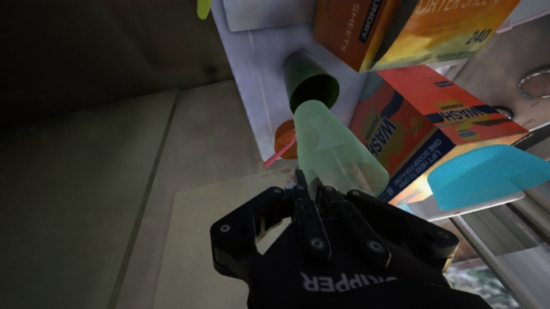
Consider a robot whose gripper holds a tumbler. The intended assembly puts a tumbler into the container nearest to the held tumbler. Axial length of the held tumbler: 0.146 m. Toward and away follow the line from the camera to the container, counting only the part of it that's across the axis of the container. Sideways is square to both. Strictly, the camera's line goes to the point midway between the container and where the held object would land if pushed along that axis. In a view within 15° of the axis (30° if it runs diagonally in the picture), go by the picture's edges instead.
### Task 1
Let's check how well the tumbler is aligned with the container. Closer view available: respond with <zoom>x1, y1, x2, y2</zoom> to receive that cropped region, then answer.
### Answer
<zoom>230, 20, 450, 240</zoom>
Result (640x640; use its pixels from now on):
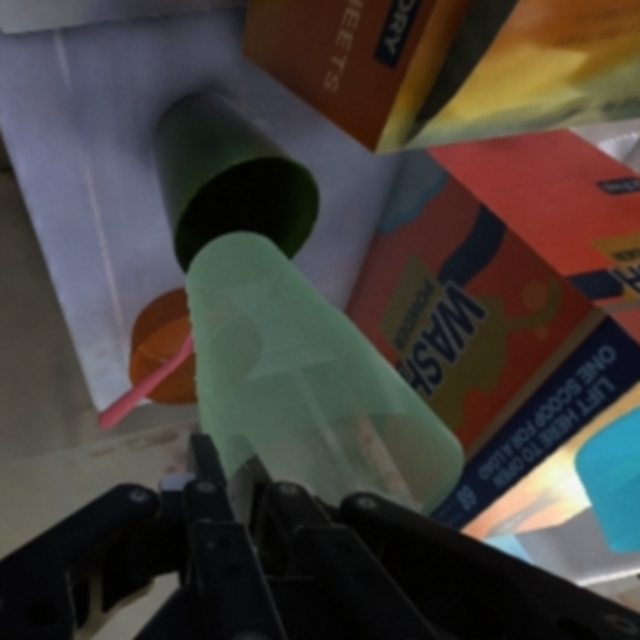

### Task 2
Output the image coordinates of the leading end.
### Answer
(233, 276)

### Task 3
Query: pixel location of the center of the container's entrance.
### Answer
(246, 229)

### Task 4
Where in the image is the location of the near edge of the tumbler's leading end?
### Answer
(212, 239)

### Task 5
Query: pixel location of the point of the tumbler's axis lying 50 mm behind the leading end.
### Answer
(257, 328)

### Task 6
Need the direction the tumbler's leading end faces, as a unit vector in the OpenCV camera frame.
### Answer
[-0.07, -0.67, 0.74]

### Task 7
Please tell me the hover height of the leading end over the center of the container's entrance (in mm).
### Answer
7.7 mm

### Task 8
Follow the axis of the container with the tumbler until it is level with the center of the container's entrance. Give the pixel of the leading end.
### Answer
(229, 268)

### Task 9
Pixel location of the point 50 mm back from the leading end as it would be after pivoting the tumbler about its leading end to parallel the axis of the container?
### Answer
(265, 341)

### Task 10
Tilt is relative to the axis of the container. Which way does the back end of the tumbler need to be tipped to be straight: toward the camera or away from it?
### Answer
The back end needs to be tipped away from the camera.

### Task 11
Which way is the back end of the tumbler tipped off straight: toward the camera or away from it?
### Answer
The back end is tipped toward the camera.

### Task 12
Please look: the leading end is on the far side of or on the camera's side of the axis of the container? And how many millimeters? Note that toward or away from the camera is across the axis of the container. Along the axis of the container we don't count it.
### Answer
far side, 17.7 mm

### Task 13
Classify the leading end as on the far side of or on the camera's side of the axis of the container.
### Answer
far side

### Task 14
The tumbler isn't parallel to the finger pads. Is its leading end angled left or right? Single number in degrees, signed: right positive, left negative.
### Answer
-4.6
